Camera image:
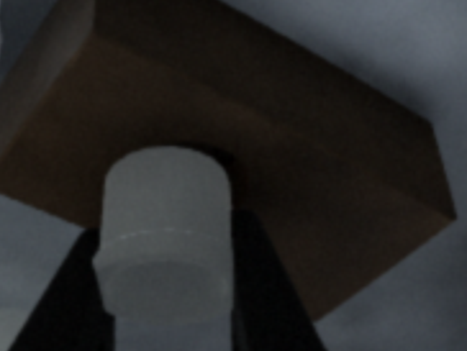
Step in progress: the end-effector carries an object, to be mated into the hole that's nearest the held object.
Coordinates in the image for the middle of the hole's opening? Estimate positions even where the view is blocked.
(185, 187)

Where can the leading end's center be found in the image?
(166, 181)

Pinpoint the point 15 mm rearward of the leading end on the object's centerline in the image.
(166, 279)

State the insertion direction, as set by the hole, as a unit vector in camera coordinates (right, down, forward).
[0.09, -0.76, 0.64]

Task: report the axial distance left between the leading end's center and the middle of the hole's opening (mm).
2 mm

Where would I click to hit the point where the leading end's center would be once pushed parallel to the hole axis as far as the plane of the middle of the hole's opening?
(166, 168)

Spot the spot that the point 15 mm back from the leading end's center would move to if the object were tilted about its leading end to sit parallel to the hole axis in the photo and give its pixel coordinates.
(166, 270)

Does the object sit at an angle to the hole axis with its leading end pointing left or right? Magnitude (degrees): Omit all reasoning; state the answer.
0°

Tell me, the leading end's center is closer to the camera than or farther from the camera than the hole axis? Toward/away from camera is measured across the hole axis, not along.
Closer

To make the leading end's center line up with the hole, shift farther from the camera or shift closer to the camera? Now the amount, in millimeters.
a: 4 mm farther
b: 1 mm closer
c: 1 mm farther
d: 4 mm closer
a

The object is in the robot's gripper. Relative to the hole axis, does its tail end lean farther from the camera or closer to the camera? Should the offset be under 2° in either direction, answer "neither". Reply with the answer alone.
Farther

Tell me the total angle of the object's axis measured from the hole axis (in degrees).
7°
